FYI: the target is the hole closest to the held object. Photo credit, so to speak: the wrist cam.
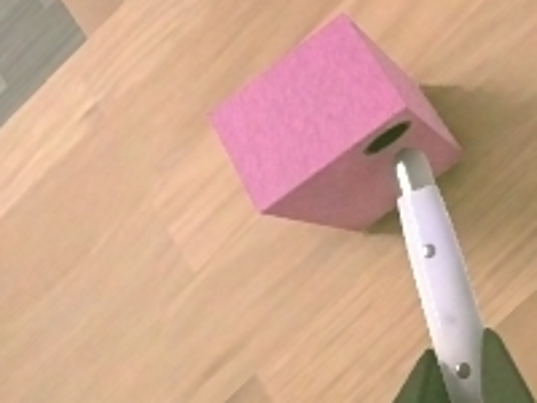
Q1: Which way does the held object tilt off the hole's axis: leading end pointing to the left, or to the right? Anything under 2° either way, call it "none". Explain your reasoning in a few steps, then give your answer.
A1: Leading end at [404, 148]
50 mm back along its center line: [451, 308]
If it were straight, that would be at [495, 288]
The difference has a component of 47.3 px to the left
At about 3.54 px/mm, that's 47.3 / 3.54 = 13.4 mm
Its tail end leans asin(13.4 / 50) = 16° that way, so its leading end points to the right
Final answer: Right

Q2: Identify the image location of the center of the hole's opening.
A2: [387, 138]

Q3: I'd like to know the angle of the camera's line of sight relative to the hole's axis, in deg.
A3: 69°

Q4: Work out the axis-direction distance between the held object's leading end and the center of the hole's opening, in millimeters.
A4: 5.0 mm

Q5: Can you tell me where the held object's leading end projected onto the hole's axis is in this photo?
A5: [395, 150]

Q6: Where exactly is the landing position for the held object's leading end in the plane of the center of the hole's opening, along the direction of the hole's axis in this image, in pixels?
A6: [396, 135]
